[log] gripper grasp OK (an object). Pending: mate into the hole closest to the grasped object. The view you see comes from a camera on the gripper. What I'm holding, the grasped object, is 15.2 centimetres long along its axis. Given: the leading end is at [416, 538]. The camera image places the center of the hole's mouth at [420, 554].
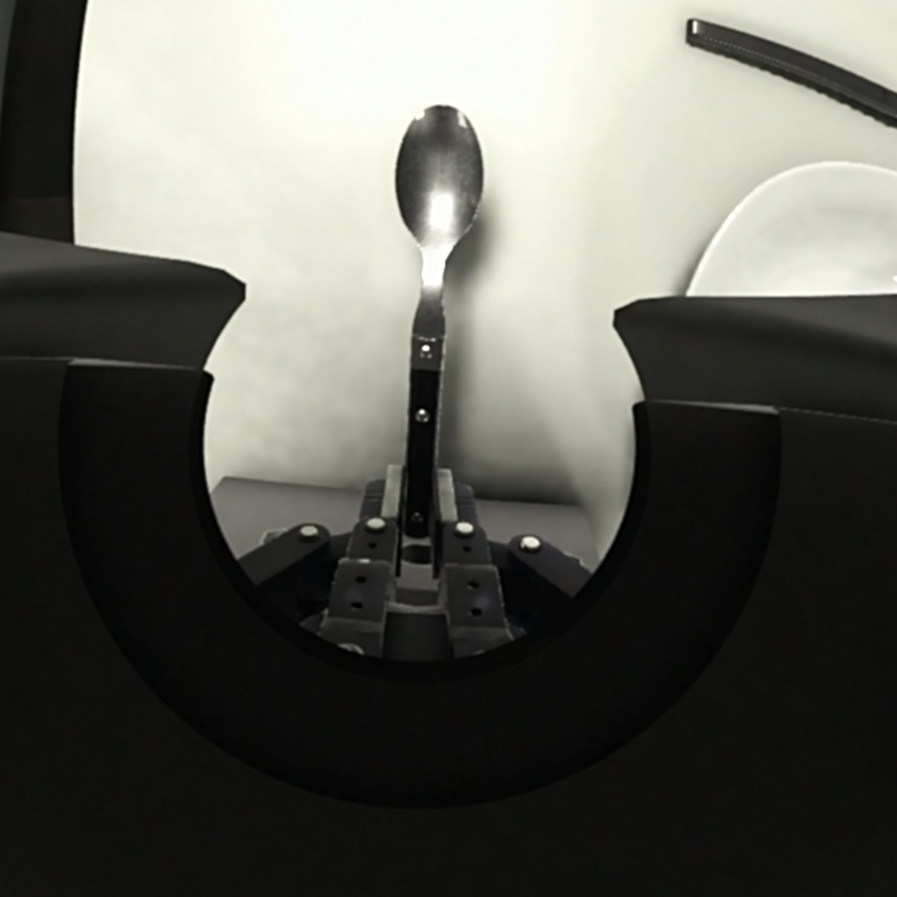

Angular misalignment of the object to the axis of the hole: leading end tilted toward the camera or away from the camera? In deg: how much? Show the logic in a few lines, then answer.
If it were straight, the object would be seen about 54° from end-on
It's seen about 54° from end-on
Its tail end leans 54 - 54 = 0°
So: 0 deg
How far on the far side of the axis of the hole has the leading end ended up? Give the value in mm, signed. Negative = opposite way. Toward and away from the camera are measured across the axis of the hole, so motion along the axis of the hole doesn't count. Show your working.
Leading end at [416, 538], hole at [420, 554]
Gap along the axis ≈ 9.5 mm
Pushed straight in, it lands at [415, 557]
Its miss has a component of 3.5 px toward the camera
Scale that way ≈ 1.53 px/mm
Offset = 3.5 / 1.53 = 2.3 mm
So: -2.3
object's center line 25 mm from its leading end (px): [419, 481]
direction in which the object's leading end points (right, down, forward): [-0.07, 0.91, 0.40]
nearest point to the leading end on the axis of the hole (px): [421, 534]
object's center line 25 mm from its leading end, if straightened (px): [419, 481]
